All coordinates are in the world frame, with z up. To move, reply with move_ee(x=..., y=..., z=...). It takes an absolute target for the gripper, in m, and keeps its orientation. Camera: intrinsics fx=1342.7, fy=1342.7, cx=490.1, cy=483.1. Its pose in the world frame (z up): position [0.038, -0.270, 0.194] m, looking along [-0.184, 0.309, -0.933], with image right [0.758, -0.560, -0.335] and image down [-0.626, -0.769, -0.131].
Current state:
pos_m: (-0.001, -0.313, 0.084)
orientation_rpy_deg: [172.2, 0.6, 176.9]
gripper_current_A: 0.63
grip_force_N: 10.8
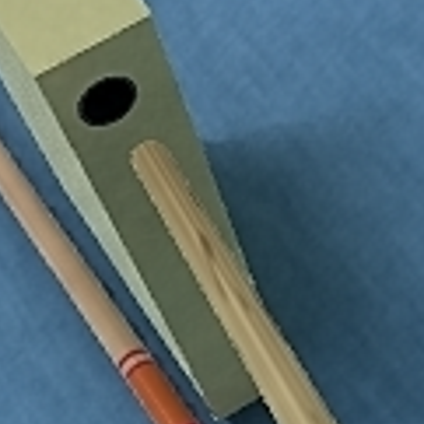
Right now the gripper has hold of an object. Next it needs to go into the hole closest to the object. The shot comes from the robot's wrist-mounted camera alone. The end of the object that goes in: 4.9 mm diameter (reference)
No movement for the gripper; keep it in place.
move_ee(x=-0.001, y=-0.313, z=0.084)
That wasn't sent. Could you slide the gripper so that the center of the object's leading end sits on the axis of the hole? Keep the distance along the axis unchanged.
move_ee(x=-0.001, y=-0.313, z=0.084)
